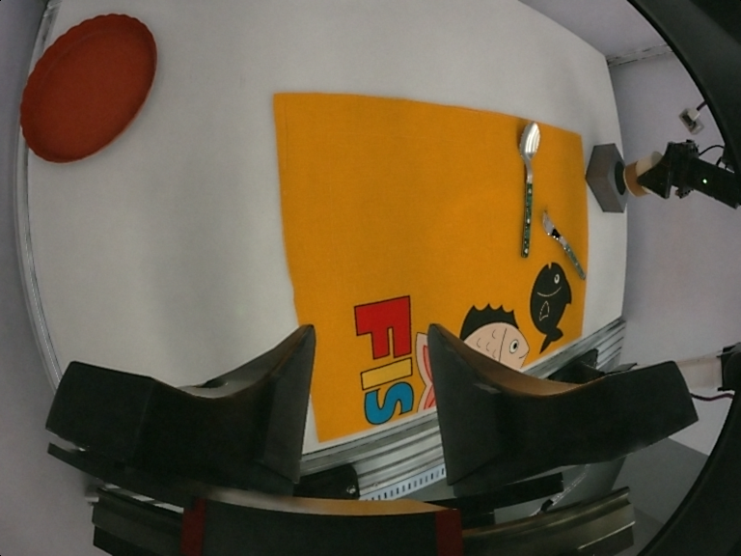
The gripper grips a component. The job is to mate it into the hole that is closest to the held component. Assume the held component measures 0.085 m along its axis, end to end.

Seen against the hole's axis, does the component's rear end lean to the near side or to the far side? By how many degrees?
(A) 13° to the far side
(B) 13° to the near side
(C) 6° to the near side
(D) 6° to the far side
B
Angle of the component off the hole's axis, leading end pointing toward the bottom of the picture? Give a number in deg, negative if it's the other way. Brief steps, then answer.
Leading end at (631, 181)
10 mm back along its center line: (635, 180)
If it were straight, that would be at (635, 181)
The difference has a component of 1.2 px toward the top of the picture
At about 0.49 px/mm, that's 1.2 / 0.49 = 2.4 mm
Its rear end leans asin(2.4 / 10) = 14° that way, so its leading end points toward the bottom of the picture
Final answer: 14
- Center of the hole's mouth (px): (620, 178)
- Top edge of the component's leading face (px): (627, 167)
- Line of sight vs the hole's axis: 68°
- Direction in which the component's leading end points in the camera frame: [-0.13, 0.04, 0.99]
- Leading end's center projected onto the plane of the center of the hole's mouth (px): (622, 181)
